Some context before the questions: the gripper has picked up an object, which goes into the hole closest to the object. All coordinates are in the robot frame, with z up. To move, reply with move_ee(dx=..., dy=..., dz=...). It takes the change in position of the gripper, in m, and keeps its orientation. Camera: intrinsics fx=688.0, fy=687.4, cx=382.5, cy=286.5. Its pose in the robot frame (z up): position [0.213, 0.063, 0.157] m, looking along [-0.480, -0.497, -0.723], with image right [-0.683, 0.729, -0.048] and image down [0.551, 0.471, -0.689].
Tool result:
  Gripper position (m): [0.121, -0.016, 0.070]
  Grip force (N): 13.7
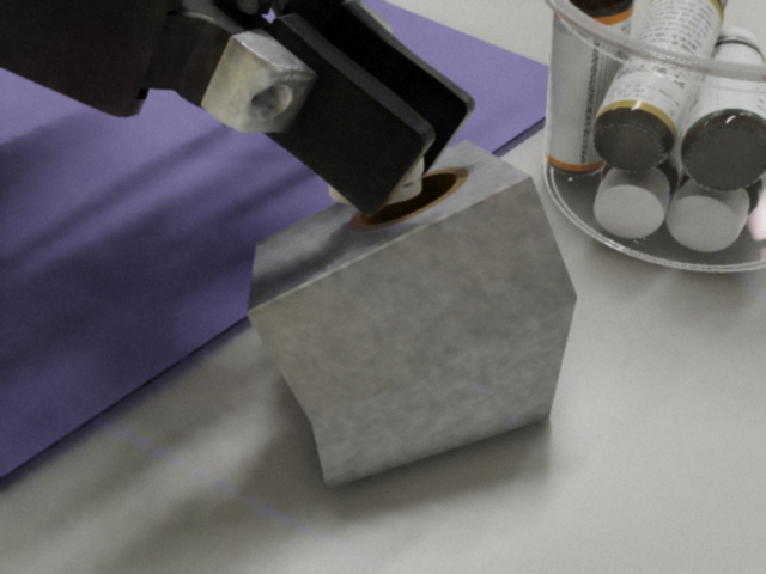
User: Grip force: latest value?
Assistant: 13.7 N
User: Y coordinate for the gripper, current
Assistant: -0.016
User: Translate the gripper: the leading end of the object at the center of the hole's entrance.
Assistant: move_ee(dx=-0.007, dy=0.004, dz=-0.004)
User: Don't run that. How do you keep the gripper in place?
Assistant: move_ee(dx=0.000, dy=0.000, dz=0.000)
